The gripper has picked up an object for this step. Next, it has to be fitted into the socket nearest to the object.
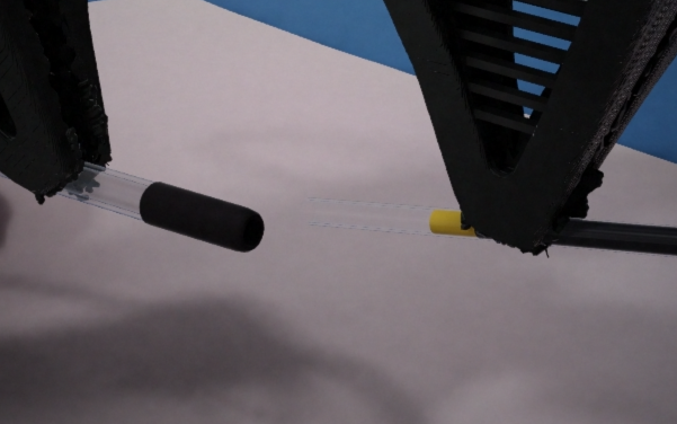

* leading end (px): [307, 210]
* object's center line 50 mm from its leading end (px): [522, 228]
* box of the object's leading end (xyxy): [299, 197, 315, 224]
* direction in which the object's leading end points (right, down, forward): [-0.80, -0.05, 0.59]
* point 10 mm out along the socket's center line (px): [289, 245]
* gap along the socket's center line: 12 mm
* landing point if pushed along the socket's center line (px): [262, 196]
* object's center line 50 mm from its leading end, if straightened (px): [518, 280]
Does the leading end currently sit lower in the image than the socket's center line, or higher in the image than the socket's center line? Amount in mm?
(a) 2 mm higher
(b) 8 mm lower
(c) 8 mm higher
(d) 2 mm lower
c
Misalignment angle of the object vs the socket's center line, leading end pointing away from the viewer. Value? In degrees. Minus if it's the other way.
4
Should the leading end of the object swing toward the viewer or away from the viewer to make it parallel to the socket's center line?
toward
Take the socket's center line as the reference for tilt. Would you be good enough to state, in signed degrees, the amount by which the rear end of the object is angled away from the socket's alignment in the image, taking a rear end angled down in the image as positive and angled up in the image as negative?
-11°
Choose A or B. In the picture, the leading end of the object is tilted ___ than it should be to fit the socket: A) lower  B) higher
A
